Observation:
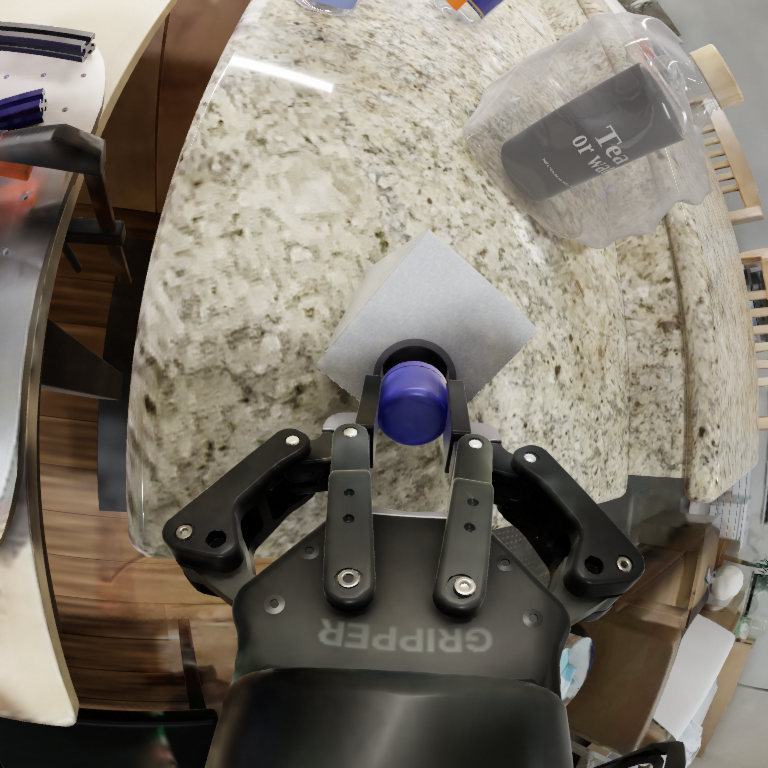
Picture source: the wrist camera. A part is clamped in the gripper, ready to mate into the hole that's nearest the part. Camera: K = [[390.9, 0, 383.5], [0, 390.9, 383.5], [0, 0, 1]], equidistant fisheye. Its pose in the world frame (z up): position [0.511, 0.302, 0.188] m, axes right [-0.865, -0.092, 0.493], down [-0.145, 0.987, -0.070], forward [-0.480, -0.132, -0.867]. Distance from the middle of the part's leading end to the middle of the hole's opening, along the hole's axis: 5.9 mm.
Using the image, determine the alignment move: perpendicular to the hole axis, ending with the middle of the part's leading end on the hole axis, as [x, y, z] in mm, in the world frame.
[0.9, -2.9, 1.4]
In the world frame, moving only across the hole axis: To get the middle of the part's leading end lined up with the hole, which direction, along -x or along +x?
+x
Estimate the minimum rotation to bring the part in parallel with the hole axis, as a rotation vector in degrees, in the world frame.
[8, 0, -5]
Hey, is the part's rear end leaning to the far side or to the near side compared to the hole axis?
far side
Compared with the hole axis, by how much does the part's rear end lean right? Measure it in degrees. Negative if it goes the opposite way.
-0.2
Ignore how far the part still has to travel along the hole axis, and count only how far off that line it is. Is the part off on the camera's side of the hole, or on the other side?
the other side
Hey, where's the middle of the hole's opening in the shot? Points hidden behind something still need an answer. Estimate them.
(414, 379)
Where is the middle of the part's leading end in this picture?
(414, 390)
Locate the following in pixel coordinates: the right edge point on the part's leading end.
(447, 391)
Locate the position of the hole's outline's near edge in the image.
(415, 345)
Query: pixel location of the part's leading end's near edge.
(414, 360)
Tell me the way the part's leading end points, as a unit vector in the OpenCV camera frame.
[0.08, -0.52, 0.85]
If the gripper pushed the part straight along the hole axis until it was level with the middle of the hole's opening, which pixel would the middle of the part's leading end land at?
(414, 385)
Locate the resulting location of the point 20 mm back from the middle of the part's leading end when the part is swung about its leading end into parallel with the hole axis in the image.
(413, 409)
